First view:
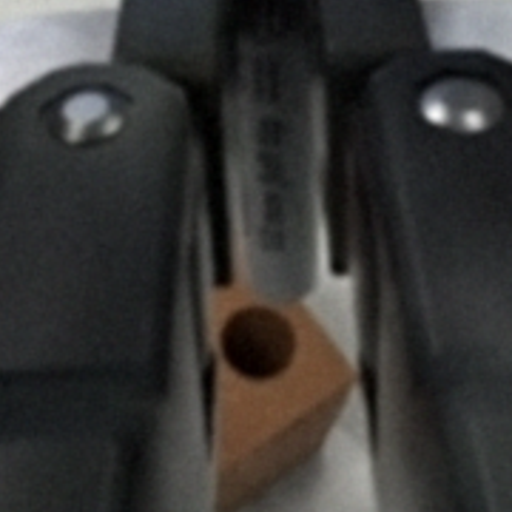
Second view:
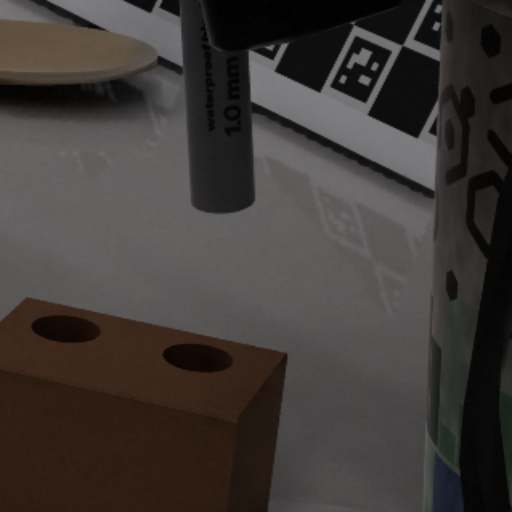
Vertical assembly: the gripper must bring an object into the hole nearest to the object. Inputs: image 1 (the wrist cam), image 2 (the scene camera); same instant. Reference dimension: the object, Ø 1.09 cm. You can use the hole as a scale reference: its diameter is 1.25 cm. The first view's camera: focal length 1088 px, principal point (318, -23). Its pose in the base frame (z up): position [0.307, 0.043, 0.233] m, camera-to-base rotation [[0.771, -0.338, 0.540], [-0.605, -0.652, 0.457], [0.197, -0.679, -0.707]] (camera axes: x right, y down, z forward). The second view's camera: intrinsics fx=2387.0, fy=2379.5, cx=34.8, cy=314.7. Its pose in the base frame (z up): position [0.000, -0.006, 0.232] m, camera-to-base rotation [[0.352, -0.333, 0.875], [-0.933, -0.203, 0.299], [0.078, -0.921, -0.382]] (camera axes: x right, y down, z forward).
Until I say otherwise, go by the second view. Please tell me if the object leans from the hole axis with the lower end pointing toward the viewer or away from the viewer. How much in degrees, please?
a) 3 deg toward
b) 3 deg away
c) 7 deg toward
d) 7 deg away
d

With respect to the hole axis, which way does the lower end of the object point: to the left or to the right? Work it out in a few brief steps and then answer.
Lower end at (222, 199)
20 mm back along its center line: (217, 90)
If it were straight, that would be at (235, 86)
The difference has a component of 18.0 px to the left
At about 6.06 px/mm, that's 18.0 / 6.06 = 3.0 mm
Its rear end leans asin(3.0 / 20) = 9° that way, so its lower end points to the right
Final answer: right

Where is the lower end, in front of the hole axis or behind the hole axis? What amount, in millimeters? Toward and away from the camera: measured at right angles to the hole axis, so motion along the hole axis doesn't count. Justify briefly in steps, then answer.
The second view: lower end at (222, 199), hole at (198, 357)
The first view: lower end at (281, 267), hole at (258, 341)
Let g be the gap along the axis, d the offset away from the second view's camera, and s the offset to the right in the second view
s ≈ 1.1 mm
In the second view it looks 27.2 mm out along the axis: 0.92 g + 0.39 d = 27.2
In the first view it looks 10.1 mm out along the axis: 0.45 g + 0.84 d - 0.32 s = 10.1
Solving: g = 31.4 mm, d = -4.4 mm
Final answer: in front, 4.4 mm

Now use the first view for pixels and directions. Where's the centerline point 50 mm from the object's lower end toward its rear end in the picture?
(273, 30)

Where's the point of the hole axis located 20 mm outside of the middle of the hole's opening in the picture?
(279, 282)

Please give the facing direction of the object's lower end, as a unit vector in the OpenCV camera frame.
[-0.01, 0.69, 0.72]

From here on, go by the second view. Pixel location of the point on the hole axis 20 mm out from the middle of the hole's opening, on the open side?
(210, 252)

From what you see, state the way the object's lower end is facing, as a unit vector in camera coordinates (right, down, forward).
[0.08, 0.88, 0.48]

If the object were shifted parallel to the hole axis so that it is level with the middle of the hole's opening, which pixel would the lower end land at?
(203, 367)

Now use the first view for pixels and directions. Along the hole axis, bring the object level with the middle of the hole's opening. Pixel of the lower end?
(247, 365)

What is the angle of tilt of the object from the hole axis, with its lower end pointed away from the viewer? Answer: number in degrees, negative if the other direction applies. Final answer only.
3

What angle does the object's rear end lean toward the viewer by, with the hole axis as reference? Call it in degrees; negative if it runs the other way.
3
